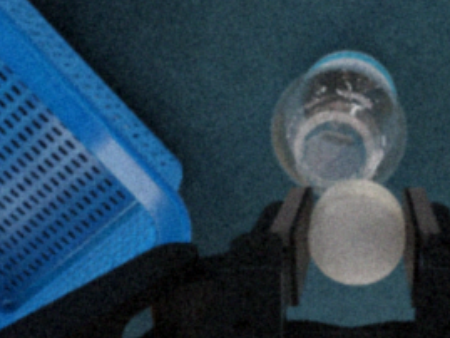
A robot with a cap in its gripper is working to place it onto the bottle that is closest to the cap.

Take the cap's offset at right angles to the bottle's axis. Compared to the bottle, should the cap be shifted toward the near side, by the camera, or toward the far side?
Toward the near side, 14.5 mm.
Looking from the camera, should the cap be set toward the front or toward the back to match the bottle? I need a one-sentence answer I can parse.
It should be set toward the front.
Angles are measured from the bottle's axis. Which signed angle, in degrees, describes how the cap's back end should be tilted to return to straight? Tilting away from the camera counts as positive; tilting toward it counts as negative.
+6.9°
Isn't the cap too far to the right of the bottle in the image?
Yes
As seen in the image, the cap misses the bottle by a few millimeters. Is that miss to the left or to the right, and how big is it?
To the right, 12.1 mm
